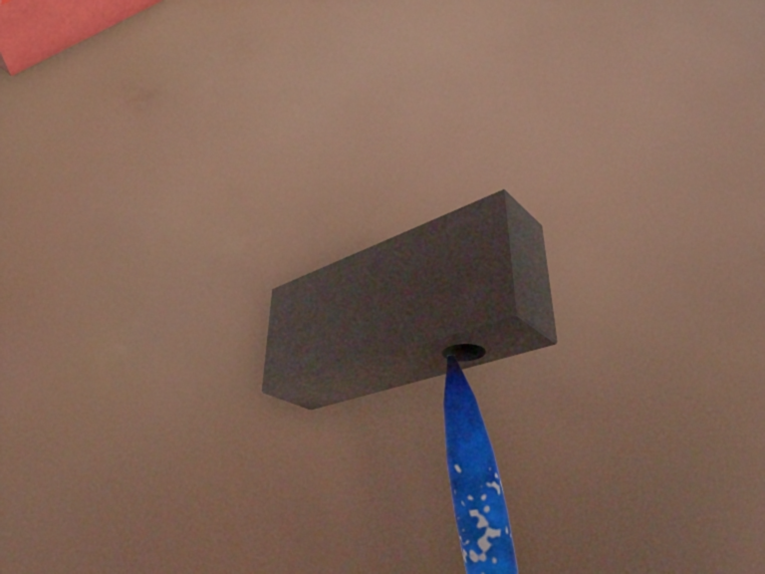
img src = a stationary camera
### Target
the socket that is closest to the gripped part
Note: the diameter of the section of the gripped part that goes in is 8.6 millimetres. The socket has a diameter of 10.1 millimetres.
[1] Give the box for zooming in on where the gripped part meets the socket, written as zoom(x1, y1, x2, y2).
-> zoom(330, 280, 570, 520)
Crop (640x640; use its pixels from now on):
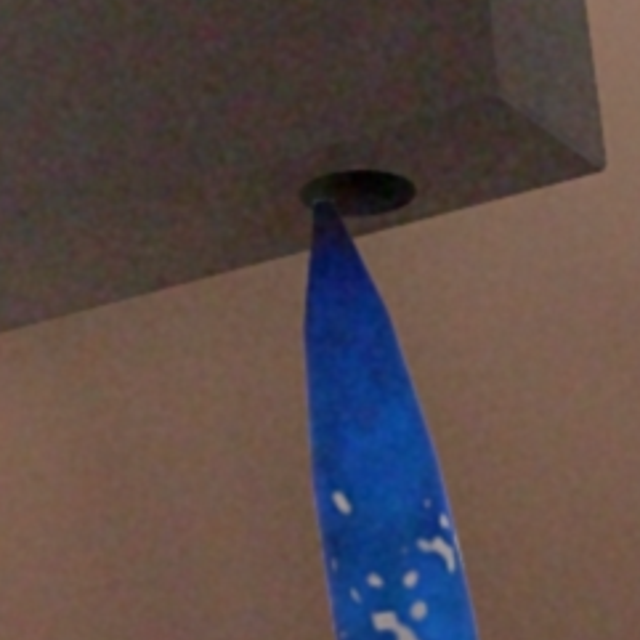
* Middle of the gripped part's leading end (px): [322, 200]
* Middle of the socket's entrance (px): [357, 194]
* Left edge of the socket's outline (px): [297, 196]
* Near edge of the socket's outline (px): [356, 170]
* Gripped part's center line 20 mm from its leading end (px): [368, 442]
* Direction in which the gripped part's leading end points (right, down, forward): [-0.16, -0.96, 0.24]
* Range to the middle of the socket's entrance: 15.0 cm
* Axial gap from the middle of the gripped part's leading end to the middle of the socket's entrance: 1.7 mm
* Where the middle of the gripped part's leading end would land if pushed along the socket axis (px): [322, 181]
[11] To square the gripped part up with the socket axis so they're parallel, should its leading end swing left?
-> No
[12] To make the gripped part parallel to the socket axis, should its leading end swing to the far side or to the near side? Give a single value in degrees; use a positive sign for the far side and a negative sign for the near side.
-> 16
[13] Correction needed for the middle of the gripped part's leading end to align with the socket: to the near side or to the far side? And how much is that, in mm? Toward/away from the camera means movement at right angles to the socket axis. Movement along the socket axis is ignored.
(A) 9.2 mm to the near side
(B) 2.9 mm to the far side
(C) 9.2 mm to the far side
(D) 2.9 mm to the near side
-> B
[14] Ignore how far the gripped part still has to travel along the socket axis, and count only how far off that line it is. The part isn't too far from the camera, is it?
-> No, it isn't.
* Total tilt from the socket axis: 18°
